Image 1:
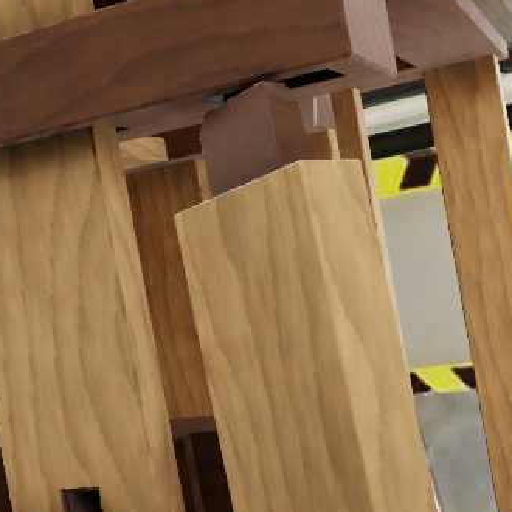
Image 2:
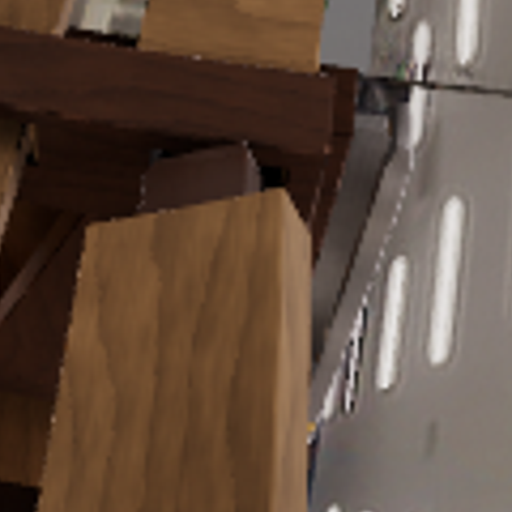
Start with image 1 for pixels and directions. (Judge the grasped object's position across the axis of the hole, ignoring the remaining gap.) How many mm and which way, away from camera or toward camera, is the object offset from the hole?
3.4 mm toward the camera.
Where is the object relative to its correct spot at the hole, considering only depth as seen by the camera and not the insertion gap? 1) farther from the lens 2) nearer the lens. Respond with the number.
2
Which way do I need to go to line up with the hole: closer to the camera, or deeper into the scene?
Deeper into the scene.
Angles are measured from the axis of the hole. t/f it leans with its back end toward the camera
true
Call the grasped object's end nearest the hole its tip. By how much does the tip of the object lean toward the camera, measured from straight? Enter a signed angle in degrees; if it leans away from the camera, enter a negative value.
-6°
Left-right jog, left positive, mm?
-3.3 mm
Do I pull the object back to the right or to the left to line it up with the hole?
right
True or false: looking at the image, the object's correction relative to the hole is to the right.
True
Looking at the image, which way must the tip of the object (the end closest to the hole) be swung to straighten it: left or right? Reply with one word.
right
